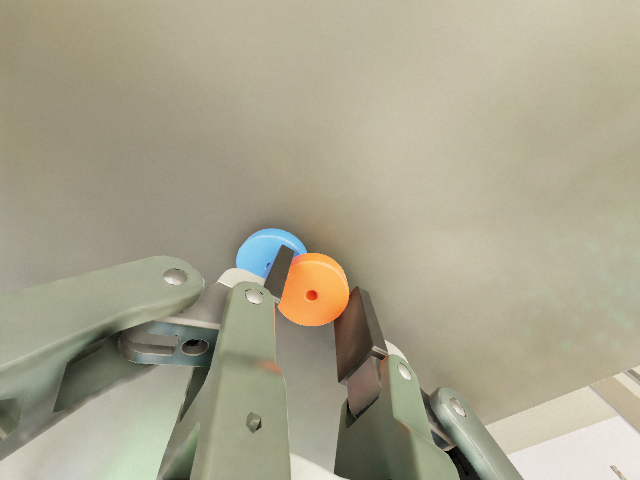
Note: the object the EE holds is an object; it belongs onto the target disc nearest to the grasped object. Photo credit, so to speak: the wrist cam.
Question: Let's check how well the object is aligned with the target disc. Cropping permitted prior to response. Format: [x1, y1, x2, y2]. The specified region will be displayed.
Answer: [190, 140, 430, 380]
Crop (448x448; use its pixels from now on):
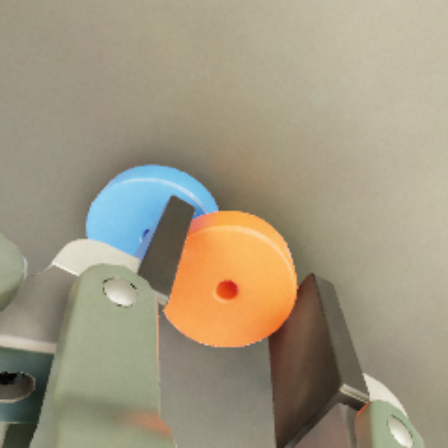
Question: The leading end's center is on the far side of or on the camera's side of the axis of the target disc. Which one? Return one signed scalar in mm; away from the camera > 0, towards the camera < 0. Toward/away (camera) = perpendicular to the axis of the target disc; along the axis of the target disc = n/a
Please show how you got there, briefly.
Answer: Leading end at [227, 269], target disc at [152, 238]
Gap along the axis ≈ 2.0 mm
Pushed straight on, it lands at [228, 265]
Its miss has a component of 8.6 px away from the camera
Scale that way ≈ 3.17 px/mm
Offset = 8.6 / 3.17 = 2.7 mm
Final answer: 2.7
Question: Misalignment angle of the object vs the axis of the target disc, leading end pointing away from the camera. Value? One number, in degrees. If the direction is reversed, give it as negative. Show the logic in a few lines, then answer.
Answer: If it were straight, the object would be seen about 35° from end-on
It's seen about 32° from end-on
Its tail end leans 35 - 32 = 3° towards the camera, so its leading end points away from the camera
Final answer: 3
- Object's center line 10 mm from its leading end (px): [227, 291]
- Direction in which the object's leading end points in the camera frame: [-0.01, -0.36, 0.93]
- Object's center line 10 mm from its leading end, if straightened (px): [225, 293]
